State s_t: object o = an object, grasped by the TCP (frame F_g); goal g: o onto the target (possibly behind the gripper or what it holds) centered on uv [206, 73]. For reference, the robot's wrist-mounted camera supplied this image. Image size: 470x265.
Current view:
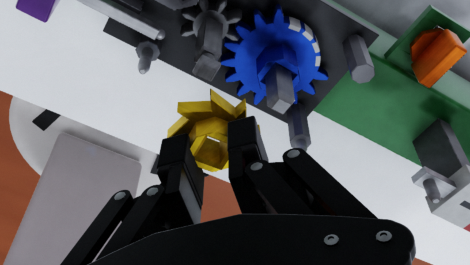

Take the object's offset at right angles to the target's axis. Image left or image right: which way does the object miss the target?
Image right
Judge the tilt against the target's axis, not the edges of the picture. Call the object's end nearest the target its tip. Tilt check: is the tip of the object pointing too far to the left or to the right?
left
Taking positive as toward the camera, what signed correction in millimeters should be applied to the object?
+9.1 mm
